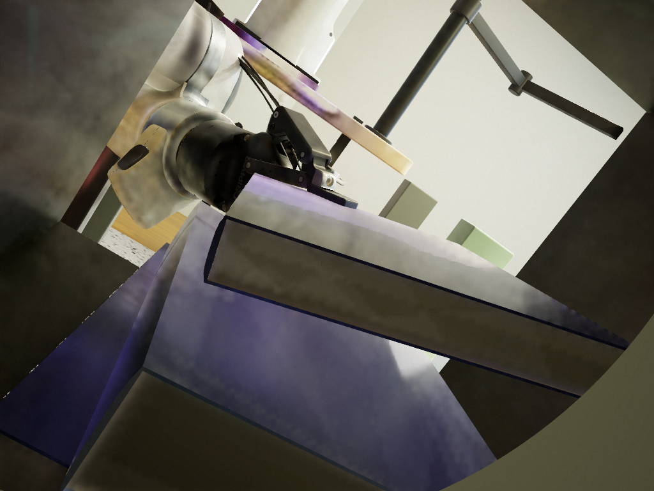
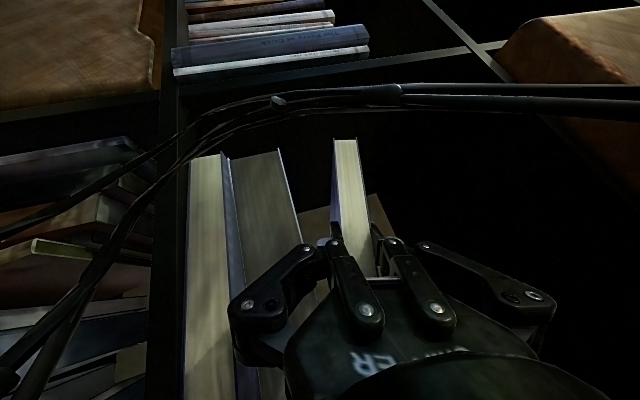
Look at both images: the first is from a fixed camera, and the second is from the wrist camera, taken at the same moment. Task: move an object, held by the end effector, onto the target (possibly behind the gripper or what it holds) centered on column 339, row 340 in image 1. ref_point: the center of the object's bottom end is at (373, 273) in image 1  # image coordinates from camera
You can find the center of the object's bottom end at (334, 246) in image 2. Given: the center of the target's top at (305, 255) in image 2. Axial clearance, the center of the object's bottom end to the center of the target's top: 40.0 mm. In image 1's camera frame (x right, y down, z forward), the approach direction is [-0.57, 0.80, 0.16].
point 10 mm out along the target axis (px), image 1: (349, 326)
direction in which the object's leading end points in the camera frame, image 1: [-0.33, 0.93, 0.15]
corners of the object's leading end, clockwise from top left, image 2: (333, 134), (348, 339), (334, 312), (329, 219)
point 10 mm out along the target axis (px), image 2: (312, 253)
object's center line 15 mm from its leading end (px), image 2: (345, 245)
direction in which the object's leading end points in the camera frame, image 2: [-1.00, 0.03, 0.02]
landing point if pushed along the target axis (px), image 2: (305, 254)
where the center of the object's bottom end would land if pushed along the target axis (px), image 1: (333, 327)

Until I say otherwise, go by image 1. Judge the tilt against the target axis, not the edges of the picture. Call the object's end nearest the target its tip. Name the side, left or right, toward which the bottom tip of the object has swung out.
right

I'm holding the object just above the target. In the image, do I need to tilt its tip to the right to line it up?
No

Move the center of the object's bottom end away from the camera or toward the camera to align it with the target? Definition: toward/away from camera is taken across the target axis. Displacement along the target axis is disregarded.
toward

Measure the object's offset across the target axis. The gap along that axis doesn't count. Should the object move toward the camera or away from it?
toward

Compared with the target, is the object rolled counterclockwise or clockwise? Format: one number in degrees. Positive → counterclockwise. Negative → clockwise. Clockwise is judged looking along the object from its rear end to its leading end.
-6

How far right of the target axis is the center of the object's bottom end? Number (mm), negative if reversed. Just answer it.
-7

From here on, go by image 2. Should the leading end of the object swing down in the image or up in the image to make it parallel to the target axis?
down

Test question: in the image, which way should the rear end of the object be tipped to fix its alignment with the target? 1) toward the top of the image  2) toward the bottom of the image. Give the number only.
1
